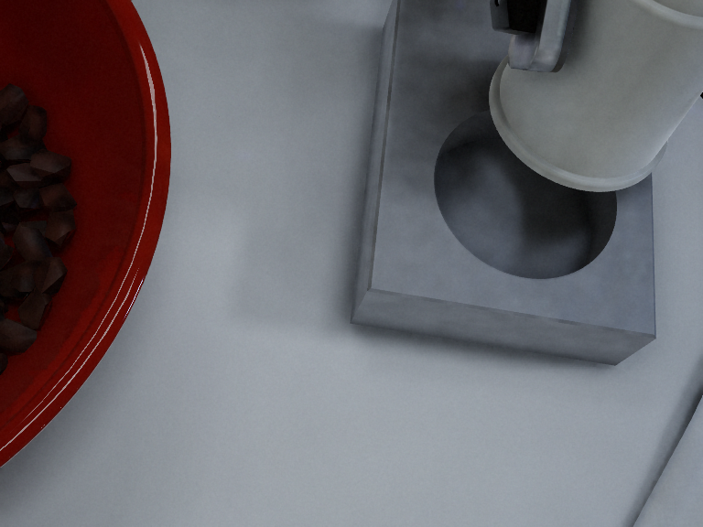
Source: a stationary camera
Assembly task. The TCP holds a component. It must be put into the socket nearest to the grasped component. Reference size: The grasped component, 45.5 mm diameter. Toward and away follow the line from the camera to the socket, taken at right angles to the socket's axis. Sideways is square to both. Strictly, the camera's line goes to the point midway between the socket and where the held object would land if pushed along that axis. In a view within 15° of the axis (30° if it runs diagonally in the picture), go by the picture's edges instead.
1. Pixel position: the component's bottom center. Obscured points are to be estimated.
[576, 115]
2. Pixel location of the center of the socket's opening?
[526, 190]
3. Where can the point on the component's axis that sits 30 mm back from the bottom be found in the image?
[629, 31]
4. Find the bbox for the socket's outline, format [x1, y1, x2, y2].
[434, 107, 617, 278]
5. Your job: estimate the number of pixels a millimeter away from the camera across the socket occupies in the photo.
3.4
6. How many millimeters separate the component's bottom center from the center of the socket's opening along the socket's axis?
13.6 mm
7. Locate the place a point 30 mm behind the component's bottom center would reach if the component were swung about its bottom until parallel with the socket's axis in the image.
[630, 43]
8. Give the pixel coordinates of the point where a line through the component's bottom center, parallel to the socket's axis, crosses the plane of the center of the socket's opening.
[556, 142]
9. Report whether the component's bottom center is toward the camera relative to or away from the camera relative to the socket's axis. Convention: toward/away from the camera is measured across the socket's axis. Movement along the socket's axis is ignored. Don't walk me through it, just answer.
Away
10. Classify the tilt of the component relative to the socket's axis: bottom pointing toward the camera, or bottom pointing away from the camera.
Toward
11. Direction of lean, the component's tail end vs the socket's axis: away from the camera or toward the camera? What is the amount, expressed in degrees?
Away, 6°
